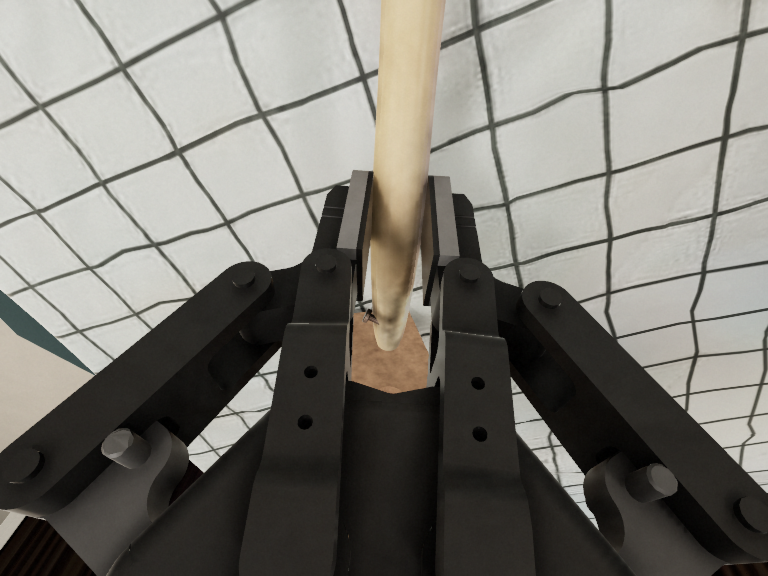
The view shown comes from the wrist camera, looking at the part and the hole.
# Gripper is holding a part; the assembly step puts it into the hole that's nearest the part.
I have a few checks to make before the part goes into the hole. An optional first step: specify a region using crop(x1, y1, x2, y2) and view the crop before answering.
crop(280, 230, 500, 450)
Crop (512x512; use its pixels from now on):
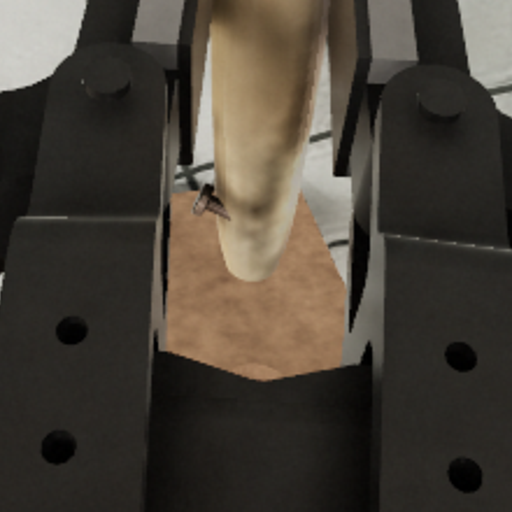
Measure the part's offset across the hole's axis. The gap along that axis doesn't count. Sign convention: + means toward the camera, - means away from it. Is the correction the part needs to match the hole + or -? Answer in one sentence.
The correction is +.
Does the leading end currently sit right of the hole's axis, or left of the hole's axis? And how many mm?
3.3 mm left
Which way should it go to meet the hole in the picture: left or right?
Right
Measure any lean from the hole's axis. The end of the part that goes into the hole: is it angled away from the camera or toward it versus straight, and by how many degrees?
Away from the camera, 2°
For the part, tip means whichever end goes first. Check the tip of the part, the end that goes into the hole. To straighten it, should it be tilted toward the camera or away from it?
Toward the camera
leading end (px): (251, 261)
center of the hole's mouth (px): (254, 397)
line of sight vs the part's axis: 42°
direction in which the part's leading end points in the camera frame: [-0.04, 0.77, 0.64]
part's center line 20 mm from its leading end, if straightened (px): (259, 182)
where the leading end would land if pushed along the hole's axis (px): (242, 362)
